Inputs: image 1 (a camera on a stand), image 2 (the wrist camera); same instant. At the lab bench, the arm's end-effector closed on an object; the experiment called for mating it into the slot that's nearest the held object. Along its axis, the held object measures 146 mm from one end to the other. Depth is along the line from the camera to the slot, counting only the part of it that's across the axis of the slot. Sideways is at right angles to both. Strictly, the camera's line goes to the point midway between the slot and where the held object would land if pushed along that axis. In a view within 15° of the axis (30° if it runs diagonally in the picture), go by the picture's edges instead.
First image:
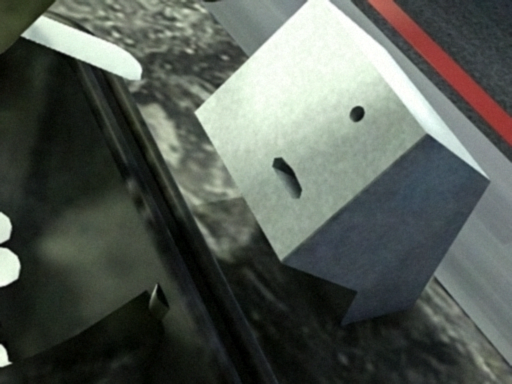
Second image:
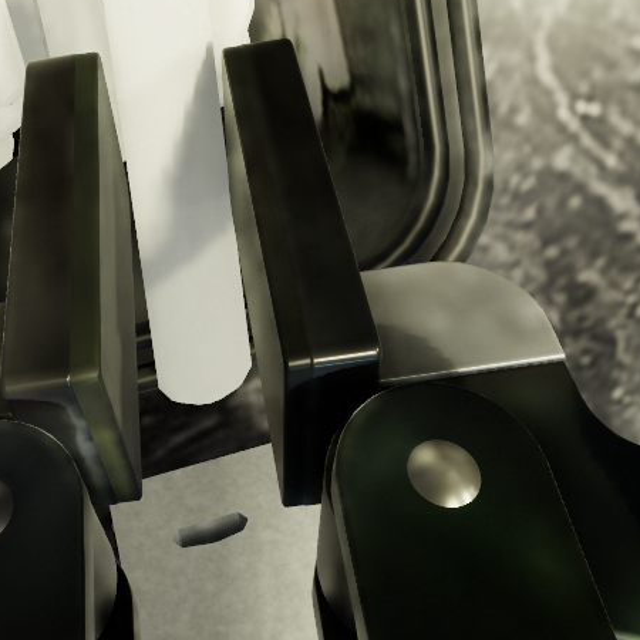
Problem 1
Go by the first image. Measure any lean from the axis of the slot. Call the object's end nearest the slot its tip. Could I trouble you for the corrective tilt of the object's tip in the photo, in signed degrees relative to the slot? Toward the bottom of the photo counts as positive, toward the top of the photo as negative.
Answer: +7°
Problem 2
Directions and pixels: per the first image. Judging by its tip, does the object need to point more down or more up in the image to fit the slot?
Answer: down
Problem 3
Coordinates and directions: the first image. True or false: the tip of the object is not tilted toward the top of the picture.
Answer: False
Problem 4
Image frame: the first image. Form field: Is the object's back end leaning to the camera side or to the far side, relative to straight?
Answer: The back end leans 4° to the far side.
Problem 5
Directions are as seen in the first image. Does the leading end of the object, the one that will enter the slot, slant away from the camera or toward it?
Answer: toward
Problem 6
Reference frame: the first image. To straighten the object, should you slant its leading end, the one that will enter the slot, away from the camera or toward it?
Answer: away
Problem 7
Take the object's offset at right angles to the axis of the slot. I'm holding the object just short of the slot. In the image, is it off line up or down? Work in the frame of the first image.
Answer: up
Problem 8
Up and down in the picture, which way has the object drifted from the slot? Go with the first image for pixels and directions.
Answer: Up
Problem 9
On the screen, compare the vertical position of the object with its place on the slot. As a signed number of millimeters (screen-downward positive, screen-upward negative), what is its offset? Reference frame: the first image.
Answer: -6.6 mm
